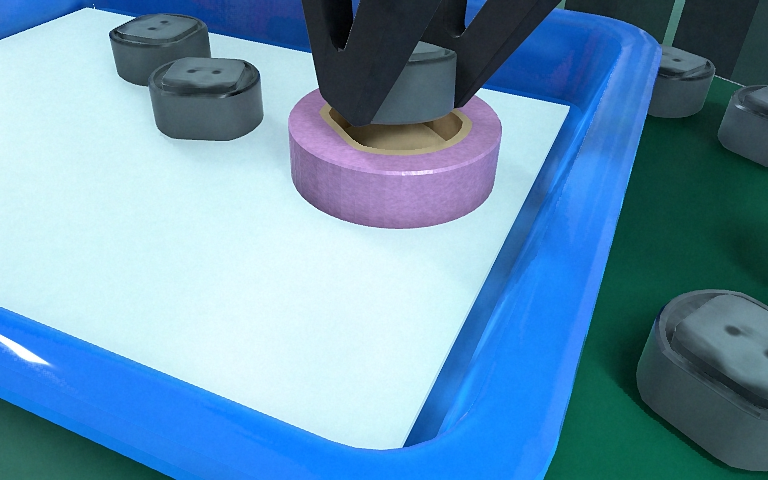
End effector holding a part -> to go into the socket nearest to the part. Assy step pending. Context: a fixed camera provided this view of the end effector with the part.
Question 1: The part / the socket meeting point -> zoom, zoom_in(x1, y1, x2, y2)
zoom_in(250, 0, 490, 240)
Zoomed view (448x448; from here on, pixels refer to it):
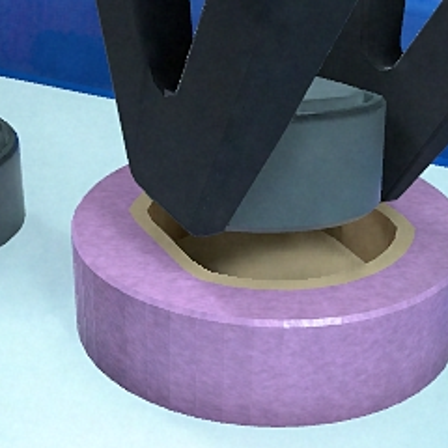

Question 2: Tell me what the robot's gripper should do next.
Swing the part's upper end 11 degrees nearer to the camera, pivoting on its leading end. Move the part 1.3 mm to the right and 4.1 mm further from the camera. Then push it straight in.

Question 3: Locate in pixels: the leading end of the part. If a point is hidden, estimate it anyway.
[261, 204]

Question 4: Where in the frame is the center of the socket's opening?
[271, 219]

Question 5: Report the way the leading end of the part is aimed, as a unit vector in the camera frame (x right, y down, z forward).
[-0.01, 0.90, 0.43]

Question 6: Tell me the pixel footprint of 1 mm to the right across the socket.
8.1

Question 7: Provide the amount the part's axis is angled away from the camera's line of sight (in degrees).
76 degrees

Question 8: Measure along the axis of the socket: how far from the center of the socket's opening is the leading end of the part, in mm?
3.8 mm

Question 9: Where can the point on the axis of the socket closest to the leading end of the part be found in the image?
[272, 190]

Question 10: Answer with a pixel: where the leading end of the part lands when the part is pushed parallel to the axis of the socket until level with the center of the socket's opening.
[260, 233]
